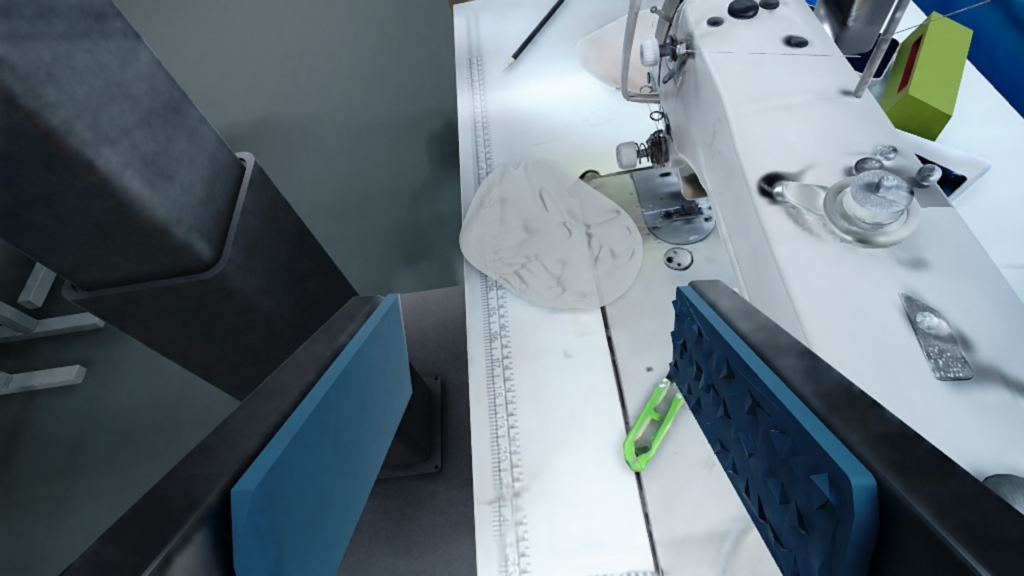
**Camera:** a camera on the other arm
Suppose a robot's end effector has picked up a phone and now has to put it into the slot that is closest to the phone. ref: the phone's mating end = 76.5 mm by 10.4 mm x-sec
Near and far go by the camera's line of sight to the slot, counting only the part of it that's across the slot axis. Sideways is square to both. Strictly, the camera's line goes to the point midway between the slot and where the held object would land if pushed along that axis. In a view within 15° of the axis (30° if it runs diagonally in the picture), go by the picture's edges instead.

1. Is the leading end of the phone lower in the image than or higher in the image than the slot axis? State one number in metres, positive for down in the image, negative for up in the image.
0.0090
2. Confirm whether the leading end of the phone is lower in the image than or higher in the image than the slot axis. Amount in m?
lower, 0.0090 m
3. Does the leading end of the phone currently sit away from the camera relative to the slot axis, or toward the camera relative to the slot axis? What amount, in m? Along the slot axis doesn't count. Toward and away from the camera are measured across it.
Unclear from this view: probably between 0.0350 m away and 0.0490 m away. A closer look or another angle would help.
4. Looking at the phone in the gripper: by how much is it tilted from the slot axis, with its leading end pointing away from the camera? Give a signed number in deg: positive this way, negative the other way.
-10
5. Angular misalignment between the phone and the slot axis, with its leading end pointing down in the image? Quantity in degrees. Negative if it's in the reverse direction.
-4
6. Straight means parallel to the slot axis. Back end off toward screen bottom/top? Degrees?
Toward screen bottom, 4°
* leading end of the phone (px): (889, 65)
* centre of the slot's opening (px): (910, 63)
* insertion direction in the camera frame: [0.86, 0.50, -0.08]
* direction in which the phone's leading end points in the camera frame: [0.81, 0.52, -0.27]
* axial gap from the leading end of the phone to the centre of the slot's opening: 0.0045 m
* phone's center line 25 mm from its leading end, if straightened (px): (866, 53)
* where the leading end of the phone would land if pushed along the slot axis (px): (893, 67)
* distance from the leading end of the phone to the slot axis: 0.0377 m
